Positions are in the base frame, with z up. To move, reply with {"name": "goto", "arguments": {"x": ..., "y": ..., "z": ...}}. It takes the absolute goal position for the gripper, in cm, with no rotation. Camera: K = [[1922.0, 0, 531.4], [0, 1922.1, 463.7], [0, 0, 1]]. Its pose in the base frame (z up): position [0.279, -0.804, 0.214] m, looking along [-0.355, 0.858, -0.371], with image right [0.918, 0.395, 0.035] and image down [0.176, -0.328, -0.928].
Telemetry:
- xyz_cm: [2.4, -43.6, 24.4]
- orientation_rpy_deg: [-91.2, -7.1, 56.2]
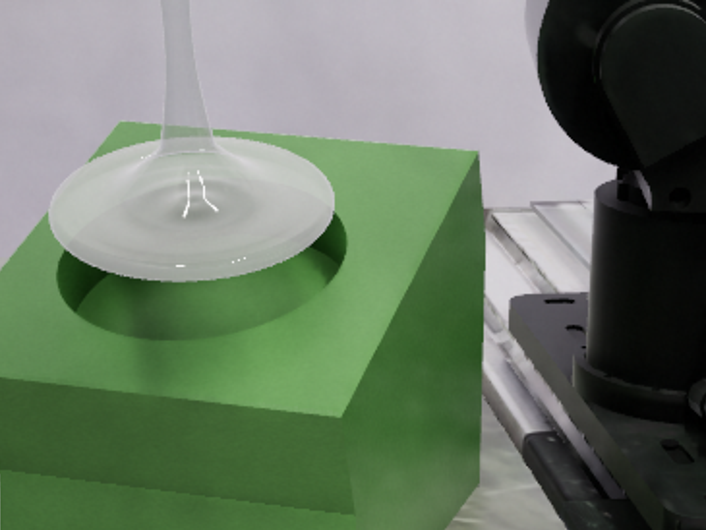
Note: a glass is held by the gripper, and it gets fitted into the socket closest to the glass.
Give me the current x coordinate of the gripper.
2.4 cm

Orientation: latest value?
[-91.2, -7.1, 56.2]

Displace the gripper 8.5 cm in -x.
{"name": "goto", "arguments": {"x": -6.1, "y": -43.6, "z": 24.4}}

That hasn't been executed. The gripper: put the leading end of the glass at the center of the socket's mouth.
{"name": "goto", "arguments": {"x": 2.4, "y": -43.3, "z": 23.3}}
